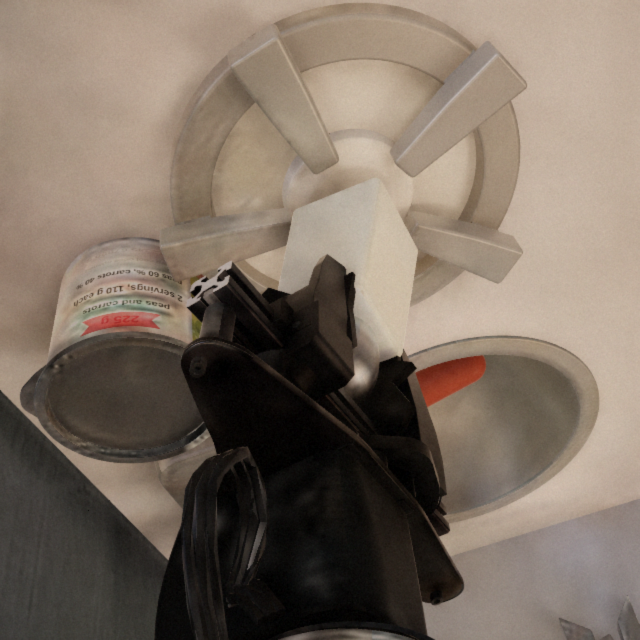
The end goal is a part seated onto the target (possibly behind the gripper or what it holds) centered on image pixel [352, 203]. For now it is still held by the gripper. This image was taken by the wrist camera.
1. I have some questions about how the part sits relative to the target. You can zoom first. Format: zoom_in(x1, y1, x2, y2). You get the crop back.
zoom_in(260, 120, 470, 330)
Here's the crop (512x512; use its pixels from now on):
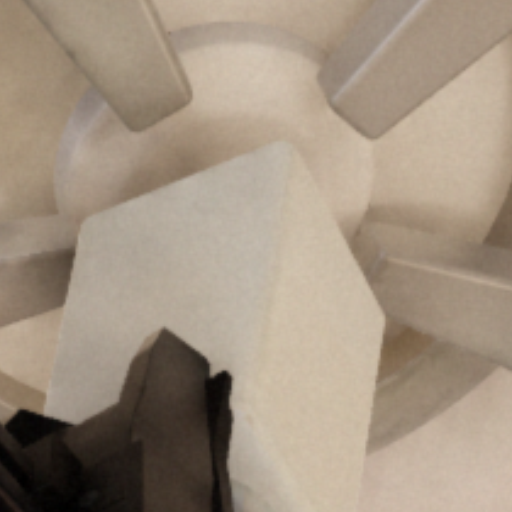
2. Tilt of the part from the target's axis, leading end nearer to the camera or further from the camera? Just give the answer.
further
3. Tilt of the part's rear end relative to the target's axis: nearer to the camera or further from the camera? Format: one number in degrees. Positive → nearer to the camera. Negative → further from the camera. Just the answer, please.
6
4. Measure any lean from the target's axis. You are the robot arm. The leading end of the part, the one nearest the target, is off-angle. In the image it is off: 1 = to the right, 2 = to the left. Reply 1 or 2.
1
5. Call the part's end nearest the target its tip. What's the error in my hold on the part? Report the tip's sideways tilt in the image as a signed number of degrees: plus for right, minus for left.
16°
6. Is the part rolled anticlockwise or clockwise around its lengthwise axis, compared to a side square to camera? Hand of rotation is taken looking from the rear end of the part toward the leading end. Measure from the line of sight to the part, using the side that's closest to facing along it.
anticlockwise
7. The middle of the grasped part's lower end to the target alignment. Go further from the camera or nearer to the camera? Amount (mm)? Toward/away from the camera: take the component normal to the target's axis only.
1 mm further
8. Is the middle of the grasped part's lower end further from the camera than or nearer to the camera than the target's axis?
nearer
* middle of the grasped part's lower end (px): (234, 272)
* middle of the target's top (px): (226, 204)
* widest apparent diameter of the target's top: 238 px
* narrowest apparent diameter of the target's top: 194 px
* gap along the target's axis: 19 mm
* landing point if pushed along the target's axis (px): (209, 202)
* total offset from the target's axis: 3 mm
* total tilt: 17°
